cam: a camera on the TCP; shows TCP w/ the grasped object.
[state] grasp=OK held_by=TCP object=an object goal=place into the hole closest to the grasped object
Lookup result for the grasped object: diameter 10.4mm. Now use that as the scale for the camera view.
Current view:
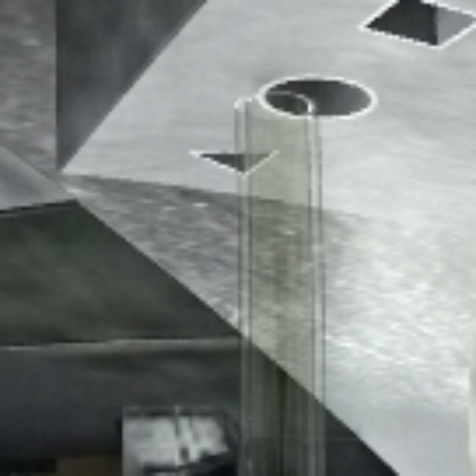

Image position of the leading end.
[276, 106]
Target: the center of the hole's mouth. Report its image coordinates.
[317, 98]
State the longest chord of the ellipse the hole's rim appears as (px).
107 px
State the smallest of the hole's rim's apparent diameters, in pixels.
39 px
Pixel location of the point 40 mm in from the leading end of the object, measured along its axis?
[281, 402]
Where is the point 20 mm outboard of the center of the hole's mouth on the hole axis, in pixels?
[322, 238]
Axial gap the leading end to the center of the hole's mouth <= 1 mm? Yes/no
no
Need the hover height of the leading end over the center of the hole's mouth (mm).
3.0 mm
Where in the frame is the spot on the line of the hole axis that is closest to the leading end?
[318, 118]
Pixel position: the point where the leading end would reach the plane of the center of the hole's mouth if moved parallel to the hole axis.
[275, 85]
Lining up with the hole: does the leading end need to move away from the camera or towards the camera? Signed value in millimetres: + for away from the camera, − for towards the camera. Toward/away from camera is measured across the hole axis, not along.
4.2
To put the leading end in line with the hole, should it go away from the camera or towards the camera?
away
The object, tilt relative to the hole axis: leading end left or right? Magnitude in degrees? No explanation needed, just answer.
0°
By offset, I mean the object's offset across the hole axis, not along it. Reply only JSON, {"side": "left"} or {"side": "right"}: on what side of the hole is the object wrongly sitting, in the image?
{"side": "left"}
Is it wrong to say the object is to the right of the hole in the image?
Yes
